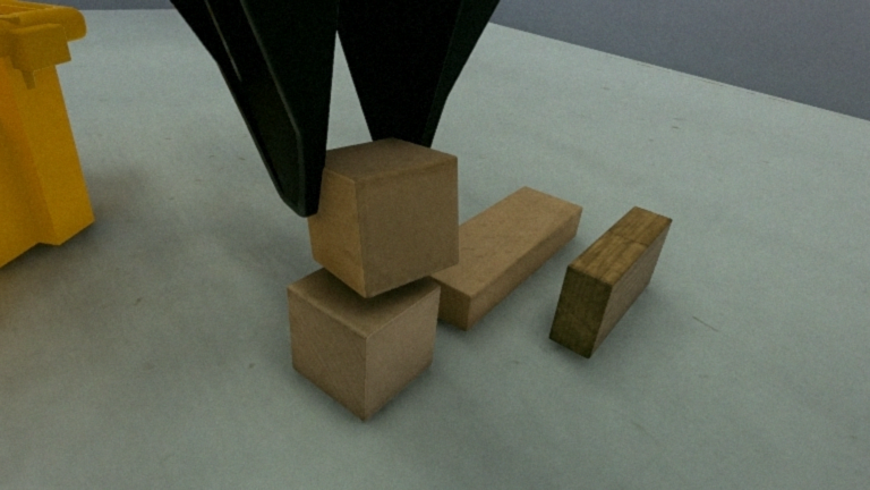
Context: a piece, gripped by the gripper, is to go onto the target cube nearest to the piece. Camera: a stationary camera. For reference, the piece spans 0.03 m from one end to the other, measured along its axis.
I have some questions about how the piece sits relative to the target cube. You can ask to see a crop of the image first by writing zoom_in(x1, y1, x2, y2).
zoom_in(200, 80, 510, 390)
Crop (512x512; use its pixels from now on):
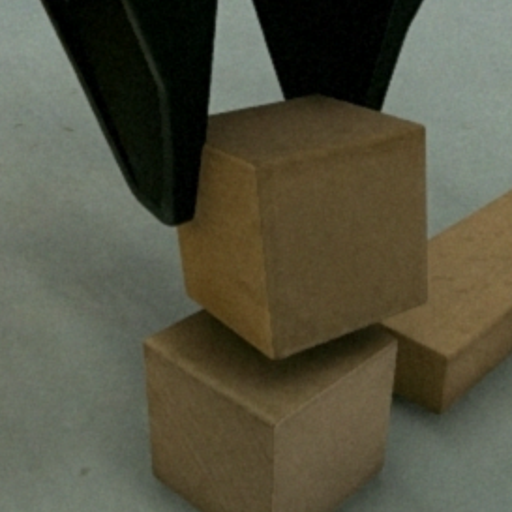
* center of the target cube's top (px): (273, 337)
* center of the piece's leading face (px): (305, 300)
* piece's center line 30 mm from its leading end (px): (291, 124)
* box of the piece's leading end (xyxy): [184, 251, 430, 364]
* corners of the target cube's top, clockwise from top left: (138, 338), (272, 269), (401, 337), (274, 425)
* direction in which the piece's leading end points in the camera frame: [0.03, 0.91, 0.41]
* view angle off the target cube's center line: 54°
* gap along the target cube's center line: 4 mm
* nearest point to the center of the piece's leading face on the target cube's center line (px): (273, 318)
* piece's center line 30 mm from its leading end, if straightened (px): (312, 132)
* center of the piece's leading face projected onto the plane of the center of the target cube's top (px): (304, 318)
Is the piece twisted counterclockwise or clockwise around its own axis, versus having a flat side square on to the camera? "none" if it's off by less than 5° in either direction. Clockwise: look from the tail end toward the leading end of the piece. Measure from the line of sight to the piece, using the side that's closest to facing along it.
counterclockwise
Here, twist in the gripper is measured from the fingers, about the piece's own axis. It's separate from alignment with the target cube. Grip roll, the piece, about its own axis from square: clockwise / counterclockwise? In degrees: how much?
clockwise, 8°
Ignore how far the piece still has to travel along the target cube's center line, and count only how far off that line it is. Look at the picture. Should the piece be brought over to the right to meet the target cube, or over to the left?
left
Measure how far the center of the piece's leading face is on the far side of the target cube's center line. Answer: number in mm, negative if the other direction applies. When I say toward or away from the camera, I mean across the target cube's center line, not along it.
+6
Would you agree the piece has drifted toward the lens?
No
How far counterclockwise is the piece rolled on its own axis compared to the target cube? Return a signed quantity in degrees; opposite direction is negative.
-15
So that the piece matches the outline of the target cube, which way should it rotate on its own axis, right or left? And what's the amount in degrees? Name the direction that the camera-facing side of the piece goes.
right, 15°
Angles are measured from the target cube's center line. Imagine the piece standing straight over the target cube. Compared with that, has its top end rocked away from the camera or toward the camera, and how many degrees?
Away from the camera, 7 degrees.
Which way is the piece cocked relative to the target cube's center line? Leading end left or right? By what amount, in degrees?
right, 6°
